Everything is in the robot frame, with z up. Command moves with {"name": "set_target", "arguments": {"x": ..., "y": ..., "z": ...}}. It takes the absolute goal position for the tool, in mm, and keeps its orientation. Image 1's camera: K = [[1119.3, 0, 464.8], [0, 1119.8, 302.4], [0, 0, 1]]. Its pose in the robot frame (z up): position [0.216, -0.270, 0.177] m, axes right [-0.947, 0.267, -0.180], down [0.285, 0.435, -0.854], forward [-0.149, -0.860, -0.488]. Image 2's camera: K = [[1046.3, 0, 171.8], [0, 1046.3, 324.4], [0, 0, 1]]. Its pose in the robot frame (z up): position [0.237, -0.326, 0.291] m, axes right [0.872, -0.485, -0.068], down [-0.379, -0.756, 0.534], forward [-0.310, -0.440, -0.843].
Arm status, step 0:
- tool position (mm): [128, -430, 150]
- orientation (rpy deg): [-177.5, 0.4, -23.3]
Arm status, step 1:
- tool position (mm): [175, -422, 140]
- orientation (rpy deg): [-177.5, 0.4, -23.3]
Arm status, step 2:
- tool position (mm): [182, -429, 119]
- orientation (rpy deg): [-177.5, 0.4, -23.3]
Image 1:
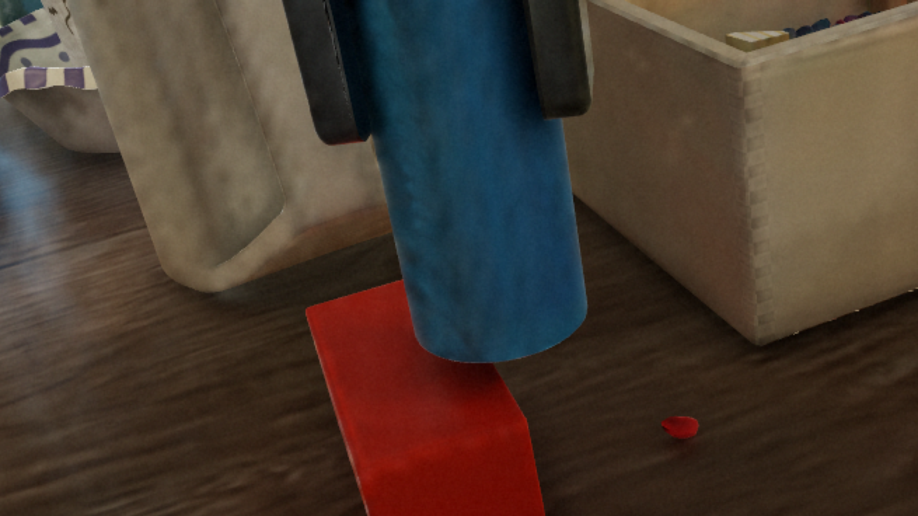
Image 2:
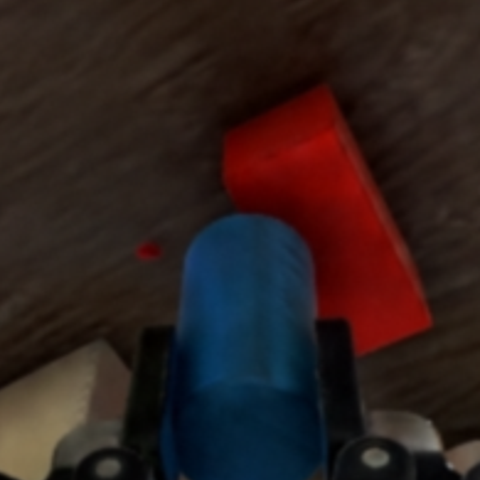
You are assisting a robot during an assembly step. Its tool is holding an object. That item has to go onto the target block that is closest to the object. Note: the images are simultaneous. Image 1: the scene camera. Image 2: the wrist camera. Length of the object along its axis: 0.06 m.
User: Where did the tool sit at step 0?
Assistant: [128, -430, 150]
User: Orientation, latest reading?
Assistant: [-177.5, 0.4, -23.3]
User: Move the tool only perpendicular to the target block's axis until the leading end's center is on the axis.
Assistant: {"name": "set_target", "arguments": {"x": 199, "y": -438, "z": 119}}
